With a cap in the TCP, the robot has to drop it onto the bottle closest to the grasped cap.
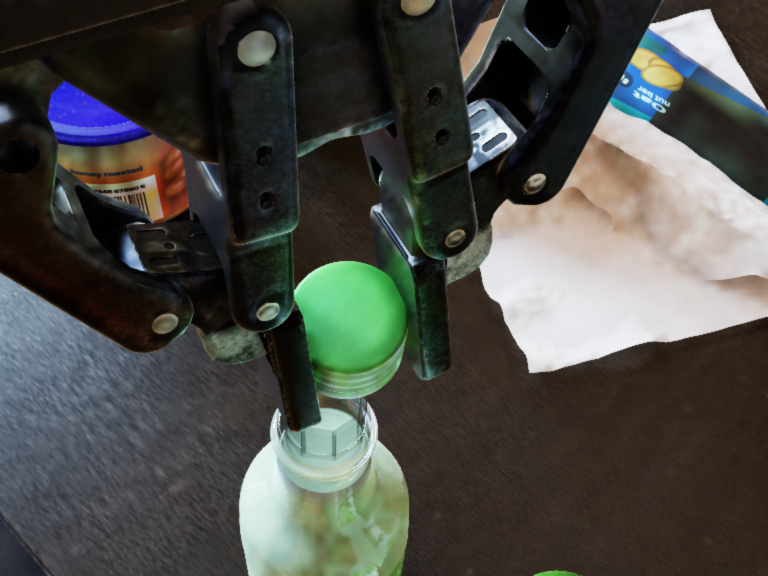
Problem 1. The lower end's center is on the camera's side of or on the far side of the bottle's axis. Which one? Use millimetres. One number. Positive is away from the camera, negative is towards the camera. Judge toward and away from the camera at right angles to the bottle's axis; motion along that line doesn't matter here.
7.9

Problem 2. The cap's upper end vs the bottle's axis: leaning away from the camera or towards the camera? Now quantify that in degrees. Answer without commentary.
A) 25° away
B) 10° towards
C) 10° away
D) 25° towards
B

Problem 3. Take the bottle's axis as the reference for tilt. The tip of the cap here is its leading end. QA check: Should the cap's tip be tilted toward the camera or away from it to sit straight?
The tip should be tilted 10° toward the camera.

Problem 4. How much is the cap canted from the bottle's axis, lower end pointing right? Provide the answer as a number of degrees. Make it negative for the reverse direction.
-1

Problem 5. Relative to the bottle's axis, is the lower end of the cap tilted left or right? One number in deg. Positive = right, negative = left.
-1

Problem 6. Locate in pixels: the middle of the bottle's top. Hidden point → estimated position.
[324, 396]

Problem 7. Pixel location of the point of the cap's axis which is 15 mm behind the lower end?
[348, 319]

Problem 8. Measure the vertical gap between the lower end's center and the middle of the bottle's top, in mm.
10.0 mm

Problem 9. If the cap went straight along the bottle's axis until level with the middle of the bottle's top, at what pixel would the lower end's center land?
[345, 365]
